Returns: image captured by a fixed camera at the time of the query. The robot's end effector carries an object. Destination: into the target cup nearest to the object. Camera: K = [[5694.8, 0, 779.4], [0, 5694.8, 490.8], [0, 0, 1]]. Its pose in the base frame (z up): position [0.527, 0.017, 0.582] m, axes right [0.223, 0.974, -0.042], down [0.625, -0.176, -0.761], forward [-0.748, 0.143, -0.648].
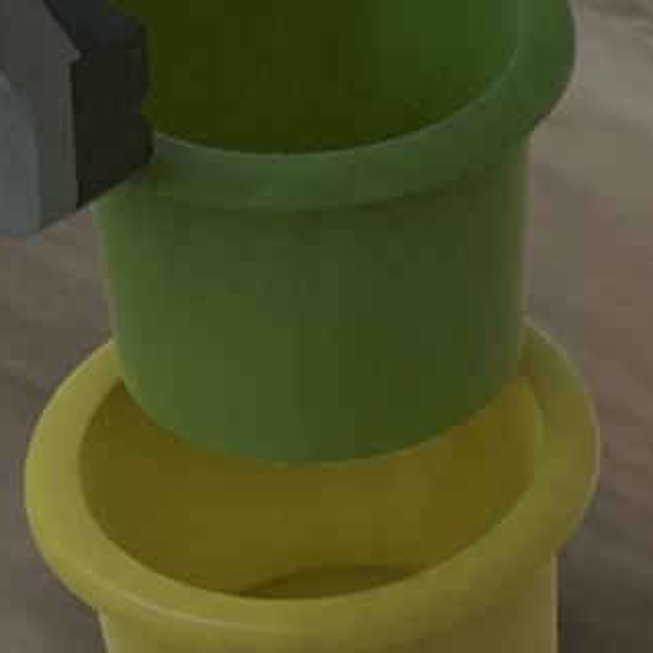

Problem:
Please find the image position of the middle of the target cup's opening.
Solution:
[310, 442]

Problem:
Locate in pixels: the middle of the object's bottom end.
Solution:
[321, 345]

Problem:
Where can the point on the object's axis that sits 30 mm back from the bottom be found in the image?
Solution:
[303, 85]

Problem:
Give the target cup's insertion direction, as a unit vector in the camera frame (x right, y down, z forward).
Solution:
[0.04, 0.76, 0.65]

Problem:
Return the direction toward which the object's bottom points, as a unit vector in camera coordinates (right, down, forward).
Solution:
[0.01, 0.79, 0.61]

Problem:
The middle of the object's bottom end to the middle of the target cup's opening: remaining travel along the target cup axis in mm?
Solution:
4.0 mm

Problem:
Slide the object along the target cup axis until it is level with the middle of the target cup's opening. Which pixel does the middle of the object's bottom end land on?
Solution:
[325, 377]

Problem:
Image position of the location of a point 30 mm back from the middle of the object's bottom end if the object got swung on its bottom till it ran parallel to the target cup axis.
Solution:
[291, 94]

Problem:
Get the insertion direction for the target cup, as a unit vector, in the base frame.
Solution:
[0.00, 0.00, -1.00]

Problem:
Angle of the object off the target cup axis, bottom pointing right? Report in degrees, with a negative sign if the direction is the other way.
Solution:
-2.4

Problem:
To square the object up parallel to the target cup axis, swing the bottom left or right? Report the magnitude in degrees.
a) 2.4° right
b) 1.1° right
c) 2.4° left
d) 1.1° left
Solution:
a

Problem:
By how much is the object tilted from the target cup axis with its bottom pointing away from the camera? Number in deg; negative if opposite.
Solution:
-2.6

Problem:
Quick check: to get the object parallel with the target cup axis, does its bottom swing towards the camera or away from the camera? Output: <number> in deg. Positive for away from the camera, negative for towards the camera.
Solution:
2.6

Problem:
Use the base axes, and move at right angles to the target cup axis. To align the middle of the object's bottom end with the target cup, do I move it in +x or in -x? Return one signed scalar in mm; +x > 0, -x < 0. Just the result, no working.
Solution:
9.3

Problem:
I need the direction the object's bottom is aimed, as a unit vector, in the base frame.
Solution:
[0.04, -0.05, -1.00]

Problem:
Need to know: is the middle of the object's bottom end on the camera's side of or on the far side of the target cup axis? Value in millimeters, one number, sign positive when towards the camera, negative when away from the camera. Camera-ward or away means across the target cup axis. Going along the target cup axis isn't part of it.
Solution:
-9.5

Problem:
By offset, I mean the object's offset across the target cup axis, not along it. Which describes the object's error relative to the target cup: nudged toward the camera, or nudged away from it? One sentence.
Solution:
It's nudged away from the camera.
